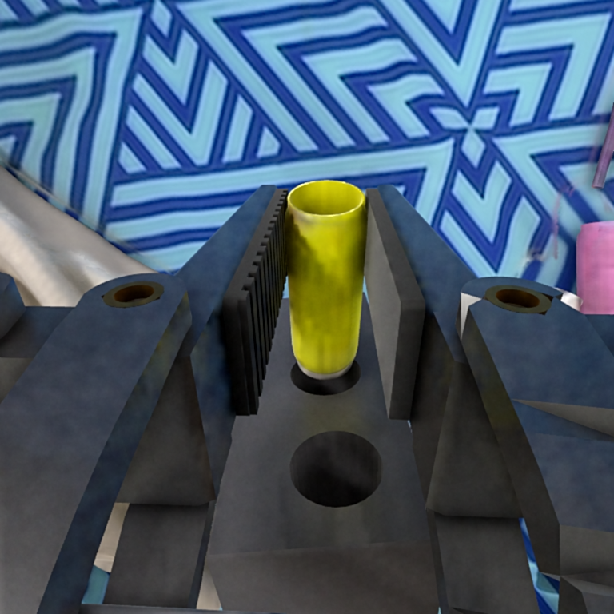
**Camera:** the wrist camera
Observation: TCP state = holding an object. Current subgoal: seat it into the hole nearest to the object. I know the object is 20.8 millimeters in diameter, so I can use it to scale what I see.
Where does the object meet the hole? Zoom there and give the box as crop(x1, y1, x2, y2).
crop(140, 50, 510, 420)
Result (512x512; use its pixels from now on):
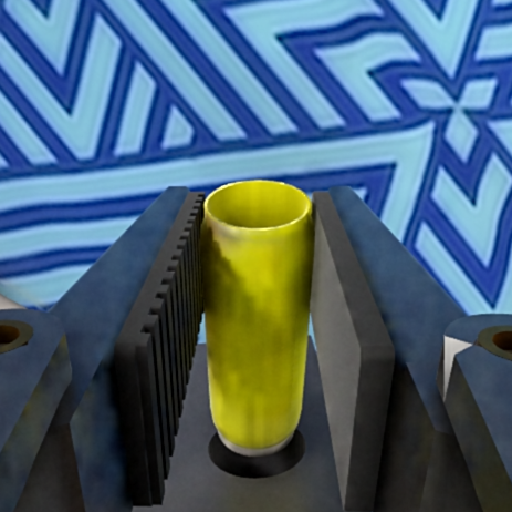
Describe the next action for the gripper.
Tilt the object's tail end 3 deg left and 14 deg away from the camera, pivoting on its leading end. Then slide it straight in.
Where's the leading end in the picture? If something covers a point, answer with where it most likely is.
(255, 425)
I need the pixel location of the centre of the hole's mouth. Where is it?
(256, 445)
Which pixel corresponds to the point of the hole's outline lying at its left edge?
(207, 448)
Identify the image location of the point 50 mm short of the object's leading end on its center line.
(257, 241)
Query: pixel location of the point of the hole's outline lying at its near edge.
(258, 478)
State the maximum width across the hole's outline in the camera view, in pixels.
98 px
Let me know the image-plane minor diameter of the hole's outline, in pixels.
61 px
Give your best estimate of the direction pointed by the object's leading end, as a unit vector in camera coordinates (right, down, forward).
[0.02, 0.74, 0.67]
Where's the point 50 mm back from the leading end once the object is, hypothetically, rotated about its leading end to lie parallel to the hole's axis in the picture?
(242, 216)
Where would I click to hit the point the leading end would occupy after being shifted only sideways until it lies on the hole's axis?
(255, 426)
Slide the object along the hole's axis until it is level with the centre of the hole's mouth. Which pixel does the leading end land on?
(256, 444)
